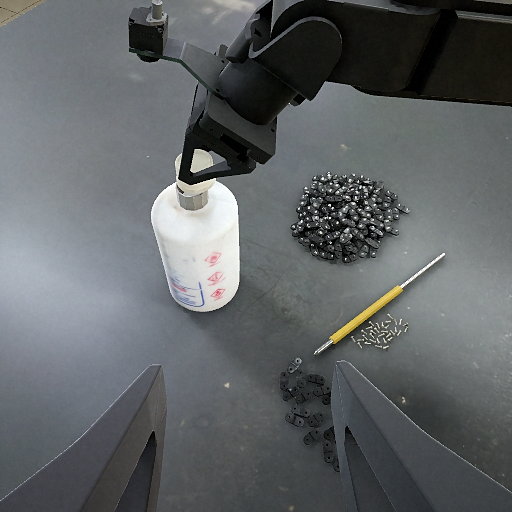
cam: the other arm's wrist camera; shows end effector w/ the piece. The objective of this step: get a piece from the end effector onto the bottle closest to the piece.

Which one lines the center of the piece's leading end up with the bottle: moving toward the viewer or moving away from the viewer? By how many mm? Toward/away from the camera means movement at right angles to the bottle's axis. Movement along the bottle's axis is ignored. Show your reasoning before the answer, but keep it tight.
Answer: Leading end at (196, 179), bottle at (191, 185)
Gap along the axis ≈ 2.2 mm
Pushed straight on, it lands at (196, 181)
Its miss has a component of 3.5 px away from the viewer
Scale that way ≈ 0.71 px/mm
Offset = 3.5 / 0.71 = 4.9 mm
Answer: 4.9 mm toward
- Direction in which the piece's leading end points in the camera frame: [-0.01, 0.59, 0.81]
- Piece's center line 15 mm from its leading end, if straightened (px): (195, 169)
